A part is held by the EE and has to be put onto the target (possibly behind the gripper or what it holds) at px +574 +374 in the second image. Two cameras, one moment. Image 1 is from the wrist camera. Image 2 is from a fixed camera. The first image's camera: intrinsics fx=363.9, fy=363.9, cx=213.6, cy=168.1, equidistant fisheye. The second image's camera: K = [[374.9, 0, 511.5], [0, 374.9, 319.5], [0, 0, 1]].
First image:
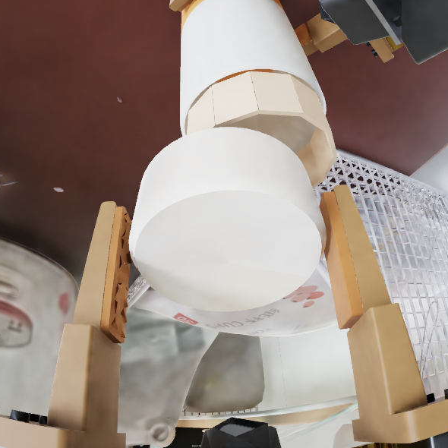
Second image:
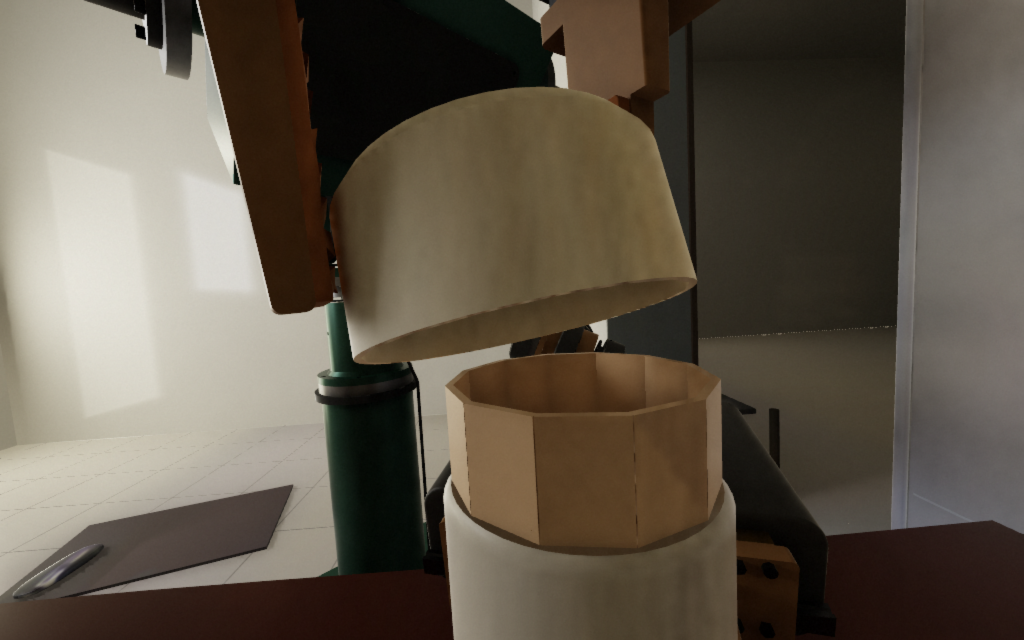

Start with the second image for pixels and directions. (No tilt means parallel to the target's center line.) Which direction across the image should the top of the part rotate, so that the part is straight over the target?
Right
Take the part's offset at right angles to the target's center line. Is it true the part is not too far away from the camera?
Yes
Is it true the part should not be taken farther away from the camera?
No
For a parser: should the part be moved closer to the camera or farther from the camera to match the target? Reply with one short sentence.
It should be moved farther from the camera.
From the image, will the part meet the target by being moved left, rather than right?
No
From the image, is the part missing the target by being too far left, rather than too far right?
Yes
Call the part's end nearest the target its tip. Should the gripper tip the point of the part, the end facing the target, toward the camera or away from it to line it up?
Away from it
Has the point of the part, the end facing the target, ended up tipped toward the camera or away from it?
Toward the camera
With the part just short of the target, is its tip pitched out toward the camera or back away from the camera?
Out toward the camera
